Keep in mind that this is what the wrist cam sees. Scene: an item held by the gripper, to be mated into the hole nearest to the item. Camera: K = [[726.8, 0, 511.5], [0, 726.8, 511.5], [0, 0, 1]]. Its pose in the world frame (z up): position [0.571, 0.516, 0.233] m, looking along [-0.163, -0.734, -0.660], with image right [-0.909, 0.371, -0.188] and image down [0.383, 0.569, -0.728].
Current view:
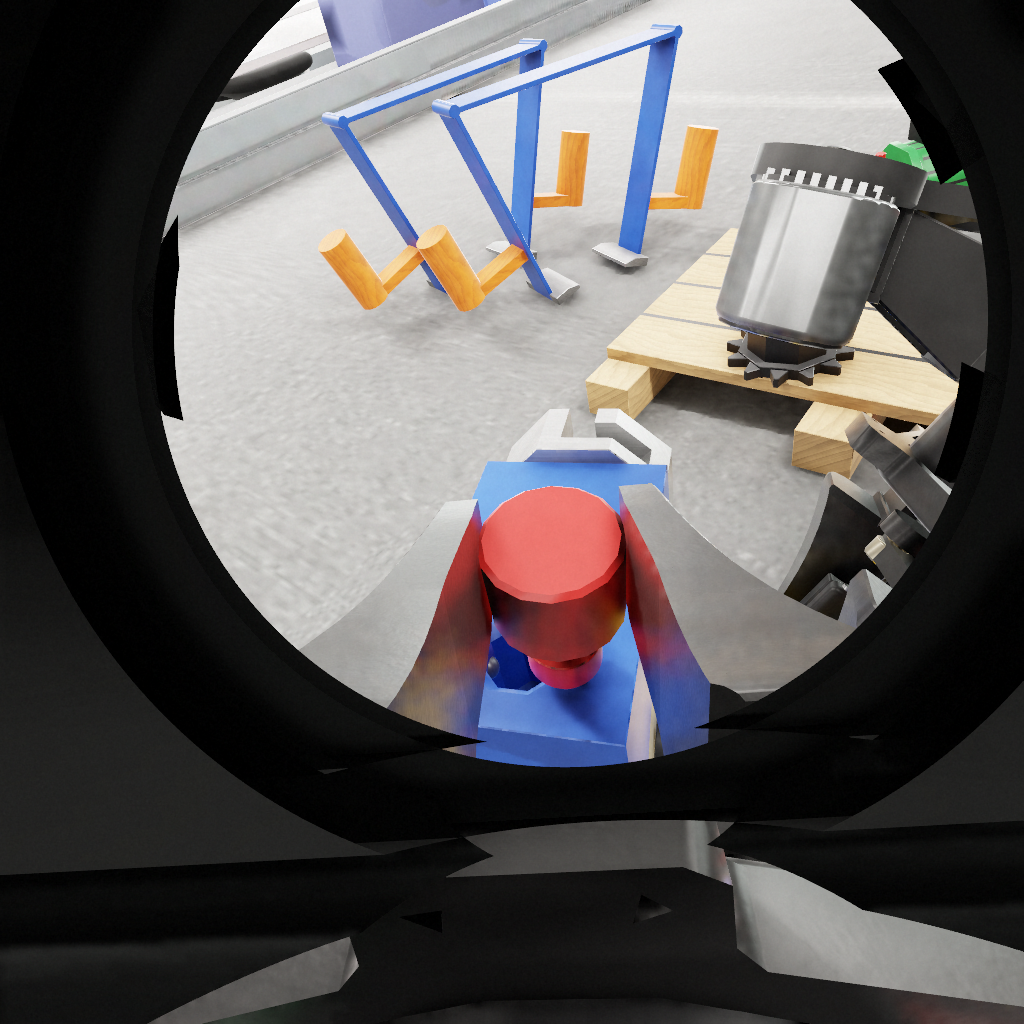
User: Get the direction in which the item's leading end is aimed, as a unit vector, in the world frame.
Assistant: [0.02, -0.13, -0.99]
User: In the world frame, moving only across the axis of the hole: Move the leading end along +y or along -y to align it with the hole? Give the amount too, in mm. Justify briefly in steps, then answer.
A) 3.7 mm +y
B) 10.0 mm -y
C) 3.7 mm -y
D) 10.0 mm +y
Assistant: Move right ≈ -9.3 mm, along [-0.98, 0.20, 0.00]
Move to the far side ≈ 8.3 mm, along [-0.20, -0.98, 0.00]
y: -9.3 × 0.2 + 8.3 × -0.98 = -10.0 mm
Answer: B
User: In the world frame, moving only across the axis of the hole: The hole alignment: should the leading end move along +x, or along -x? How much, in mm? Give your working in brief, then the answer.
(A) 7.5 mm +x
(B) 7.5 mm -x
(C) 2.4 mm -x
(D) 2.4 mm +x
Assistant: Move right ≈ -9.3 mm, along [-0.98, 0.20, 0.00]
Move to the far side ≈ 8.3 mm, along [-0.20, -0.98, 0.00]
x: -9.3 × -0.98 + 8.3 × -0.2 = 7.5 mm
Answer: A
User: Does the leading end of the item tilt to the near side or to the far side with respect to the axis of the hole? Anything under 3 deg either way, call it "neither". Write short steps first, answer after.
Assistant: Leading end at [566, 664]
30 mm back along its center line: [556, 584]
If it were straight, that would be at [544, 572]
The difference has a component of 13.8 px to the near side
At about 3.87 px/mm, that's 13.8 / 3.87 = 3.6 mm
Its top leans asin(3.6 / 30) = 7° that way, so its leading end points to the far side
Answer: far side
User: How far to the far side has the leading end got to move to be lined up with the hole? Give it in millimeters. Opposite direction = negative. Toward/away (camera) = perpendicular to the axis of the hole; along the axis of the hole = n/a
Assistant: 8.3
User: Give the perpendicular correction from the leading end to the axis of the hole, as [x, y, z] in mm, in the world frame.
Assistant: [7.4, -10.0, 0.0]
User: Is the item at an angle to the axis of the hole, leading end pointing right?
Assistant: no
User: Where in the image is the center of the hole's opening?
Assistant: [520, 651]
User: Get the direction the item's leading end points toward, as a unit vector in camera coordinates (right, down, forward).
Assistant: [0.12, 0.66, 0.74]
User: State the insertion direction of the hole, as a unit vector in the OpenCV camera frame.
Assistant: [0.19, 0.73, 0.66]
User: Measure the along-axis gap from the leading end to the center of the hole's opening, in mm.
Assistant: 2.1 mm
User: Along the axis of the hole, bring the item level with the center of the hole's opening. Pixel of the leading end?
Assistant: [567, 670]
